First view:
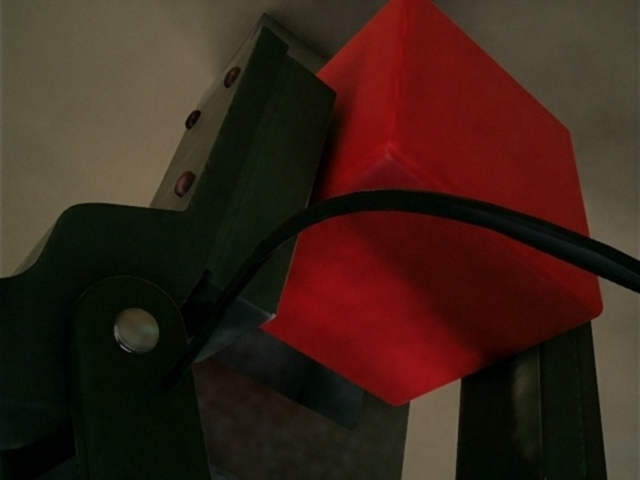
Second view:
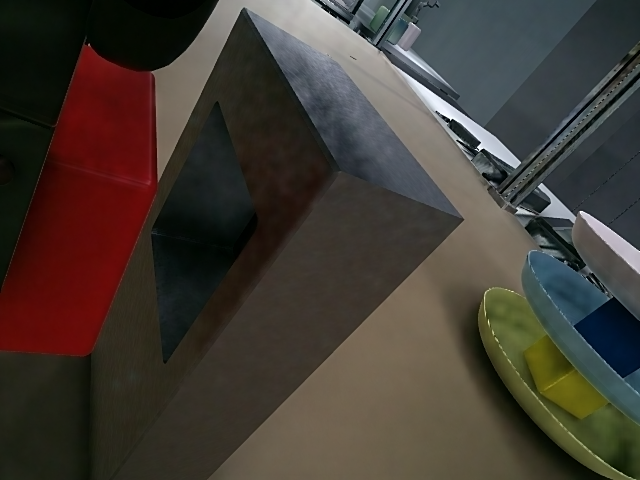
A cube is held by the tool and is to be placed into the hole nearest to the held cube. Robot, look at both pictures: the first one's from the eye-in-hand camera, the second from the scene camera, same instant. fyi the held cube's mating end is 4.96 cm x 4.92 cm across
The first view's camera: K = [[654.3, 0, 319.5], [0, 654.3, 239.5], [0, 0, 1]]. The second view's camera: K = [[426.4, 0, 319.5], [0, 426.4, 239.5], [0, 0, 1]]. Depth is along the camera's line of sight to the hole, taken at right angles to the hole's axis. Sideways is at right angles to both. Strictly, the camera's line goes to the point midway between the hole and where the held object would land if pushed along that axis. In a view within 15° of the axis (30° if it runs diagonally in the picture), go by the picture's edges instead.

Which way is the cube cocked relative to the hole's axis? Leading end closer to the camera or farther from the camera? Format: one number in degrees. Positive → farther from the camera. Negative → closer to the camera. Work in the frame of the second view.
-5
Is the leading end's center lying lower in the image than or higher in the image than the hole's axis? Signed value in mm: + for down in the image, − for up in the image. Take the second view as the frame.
-1
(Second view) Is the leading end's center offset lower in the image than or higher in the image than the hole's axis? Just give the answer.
higher
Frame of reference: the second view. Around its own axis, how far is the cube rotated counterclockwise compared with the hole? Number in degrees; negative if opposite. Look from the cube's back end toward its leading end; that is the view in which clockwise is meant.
2
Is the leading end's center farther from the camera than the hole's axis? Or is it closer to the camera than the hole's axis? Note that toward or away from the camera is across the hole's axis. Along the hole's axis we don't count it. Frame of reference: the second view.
closer
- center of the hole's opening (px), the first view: [289, 292]
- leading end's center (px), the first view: [321, 264]
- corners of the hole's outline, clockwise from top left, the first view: [230, 166], [385, 264], [356, 433], [158, 329]
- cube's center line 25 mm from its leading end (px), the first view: [401, 207]
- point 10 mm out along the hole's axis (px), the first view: [312, 274]
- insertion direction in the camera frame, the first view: [-0.56, 0.47, 0.68]
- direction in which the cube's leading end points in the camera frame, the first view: [-0.62, 0.47, 0.62]
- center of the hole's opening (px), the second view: [191, 227]
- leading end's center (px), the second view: [125, 208]
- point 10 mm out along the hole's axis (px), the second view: [153, 219]
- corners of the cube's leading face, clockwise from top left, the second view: [157, 72], [161, 187], [91, 359], [106, 220]
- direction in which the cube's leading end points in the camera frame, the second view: [0.82, 0.21, 0.53]
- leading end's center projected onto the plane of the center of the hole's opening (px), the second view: [196, 224]
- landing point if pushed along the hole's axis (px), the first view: [280, 297]
